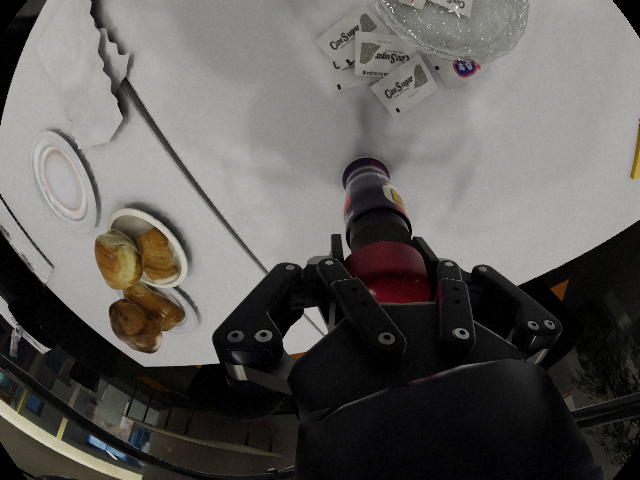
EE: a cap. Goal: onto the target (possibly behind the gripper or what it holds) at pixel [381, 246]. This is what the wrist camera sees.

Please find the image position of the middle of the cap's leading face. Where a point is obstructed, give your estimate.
[382, 273]

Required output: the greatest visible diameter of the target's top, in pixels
62 px

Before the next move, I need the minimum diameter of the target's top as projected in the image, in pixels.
47 px

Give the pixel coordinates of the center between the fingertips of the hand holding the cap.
[376, 246]

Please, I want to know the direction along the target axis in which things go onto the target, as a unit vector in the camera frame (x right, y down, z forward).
[0.05, -0.61, 0.79]

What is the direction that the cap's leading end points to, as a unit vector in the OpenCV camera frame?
[0.04, -0.65, 0.76]

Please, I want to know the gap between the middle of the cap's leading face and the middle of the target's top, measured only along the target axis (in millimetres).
28.0 mm

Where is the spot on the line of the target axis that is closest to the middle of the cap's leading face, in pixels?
[387, 276]

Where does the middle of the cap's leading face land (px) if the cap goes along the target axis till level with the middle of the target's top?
[376, 243]

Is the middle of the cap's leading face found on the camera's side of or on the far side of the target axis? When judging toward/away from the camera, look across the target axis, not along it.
camera's side

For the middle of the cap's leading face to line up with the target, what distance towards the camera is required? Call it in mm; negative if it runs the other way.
-3.3
